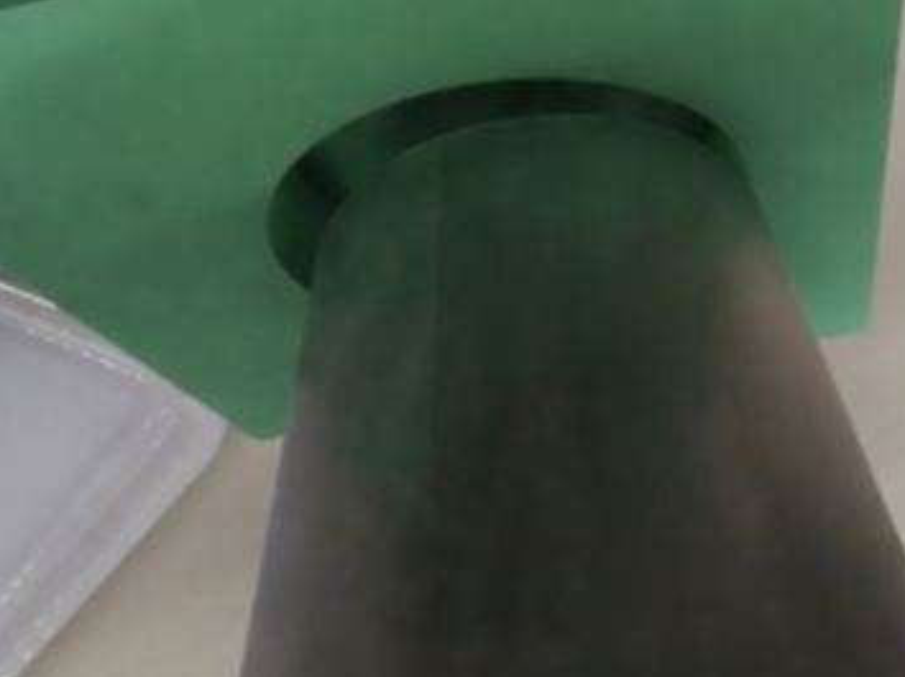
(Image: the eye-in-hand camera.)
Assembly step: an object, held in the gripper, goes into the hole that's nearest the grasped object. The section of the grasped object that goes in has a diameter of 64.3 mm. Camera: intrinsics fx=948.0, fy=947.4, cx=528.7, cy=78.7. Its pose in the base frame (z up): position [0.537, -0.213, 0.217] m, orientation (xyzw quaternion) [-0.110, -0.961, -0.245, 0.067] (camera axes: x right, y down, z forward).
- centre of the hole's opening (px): [513, 230]
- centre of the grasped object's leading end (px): [541, 246]
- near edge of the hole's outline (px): [494, 80]
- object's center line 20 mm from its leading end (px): [555, 380]
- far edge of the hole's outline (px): [525, 330]
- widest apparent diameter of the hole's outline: 486 px
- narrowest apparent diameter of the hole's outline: 250 px
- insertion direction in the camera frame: [-0.09, -0.77, 0.63]
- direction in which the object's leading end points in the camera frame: [-0.08, -0.73, 0.68]
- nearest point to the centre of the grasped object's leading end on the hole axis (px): [515, 249]
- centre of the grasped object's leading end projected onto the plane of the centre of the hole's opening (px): [539, 227]
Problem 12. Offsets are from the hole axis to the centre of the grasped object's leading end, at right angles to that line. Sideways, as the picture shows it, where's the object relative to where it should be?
Too far right
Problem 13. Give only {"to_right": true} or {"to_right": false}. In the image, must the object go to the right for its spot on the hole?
{"to_right": false}
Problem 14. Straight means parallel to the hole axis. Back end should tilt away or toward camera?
away
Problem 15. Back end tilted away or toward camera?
toward
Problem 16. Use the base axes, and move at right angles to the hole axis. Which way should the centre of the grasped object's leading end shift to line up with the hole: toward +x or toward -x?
+x
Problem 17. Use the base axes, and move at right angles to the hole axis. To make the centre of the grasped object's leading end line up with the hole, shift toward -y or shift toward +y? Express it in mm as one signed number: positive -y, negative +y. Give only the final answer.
0
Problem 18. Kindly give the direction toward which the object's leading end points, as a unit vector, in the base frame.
[-0.15, -0.31, -0.94]
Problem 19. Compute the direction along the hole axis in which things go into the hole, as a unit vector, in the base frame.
[-0.15, -0.37, -0.92]
